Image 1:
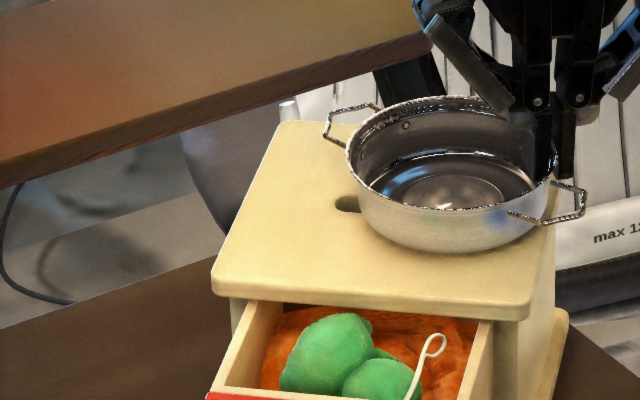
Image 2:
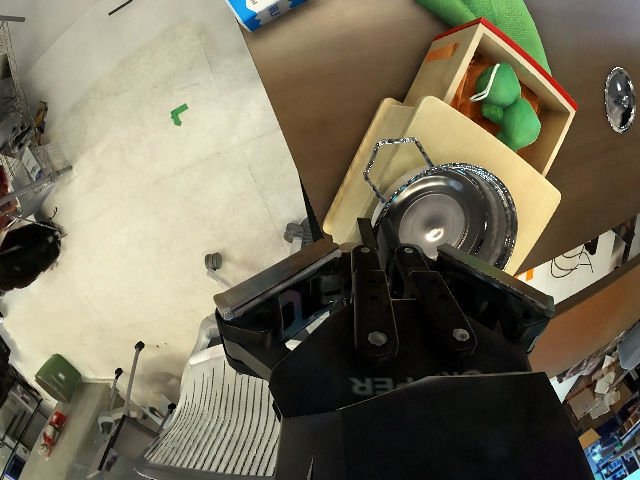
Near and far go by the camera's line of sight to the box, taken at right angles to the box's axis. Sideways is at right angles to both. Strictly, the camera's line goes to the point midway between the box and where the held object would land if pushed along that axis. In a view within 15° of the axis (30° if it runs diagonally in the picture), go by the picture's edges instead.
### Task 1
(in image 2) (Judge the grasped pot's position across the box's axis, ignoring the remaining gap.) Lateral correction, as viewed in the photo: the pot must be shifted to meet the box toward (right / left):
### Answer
Right

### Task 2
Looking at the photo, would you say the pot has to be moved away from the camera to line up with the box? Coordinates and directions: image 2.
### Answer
Yes

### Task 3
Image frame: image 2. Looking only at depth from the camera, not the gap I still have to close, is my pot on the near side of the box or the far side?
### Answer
It's on the near side.

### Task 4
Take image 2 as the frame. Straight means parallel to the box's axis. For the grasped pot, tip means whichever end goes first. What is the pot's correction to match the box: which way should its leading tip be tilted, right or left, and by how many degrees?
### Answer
Right, 2 degrees
